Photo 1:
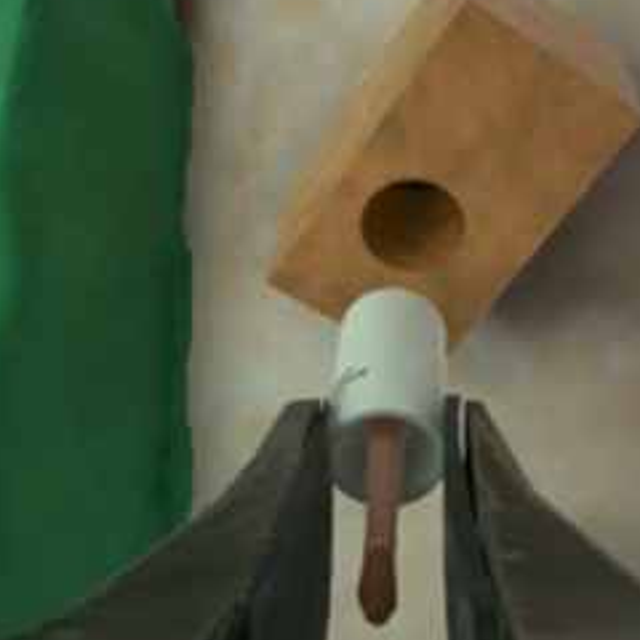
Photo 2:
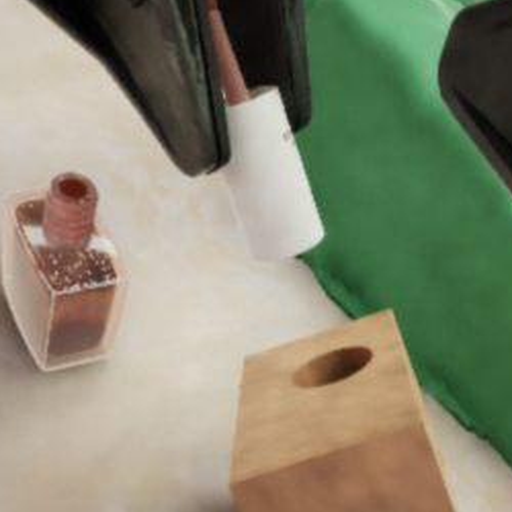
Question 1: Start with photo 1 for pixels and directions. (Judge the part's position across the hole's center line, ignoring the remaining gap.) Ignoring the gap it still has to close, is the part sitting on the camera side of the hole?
No
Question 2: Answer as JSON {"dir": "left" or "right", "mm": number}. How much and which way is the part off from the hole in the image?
{"dir": "left", "mm": 2.4}
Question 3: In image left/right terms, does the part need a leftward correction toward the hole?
No
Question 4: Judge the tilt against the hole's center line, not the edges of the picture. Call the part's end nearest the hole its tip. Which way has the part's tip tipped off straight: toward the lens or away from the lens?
Away from the lens, by 3°.
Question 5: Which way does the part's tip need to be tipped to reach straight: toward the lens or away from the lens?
Toward the lens, by 3°.
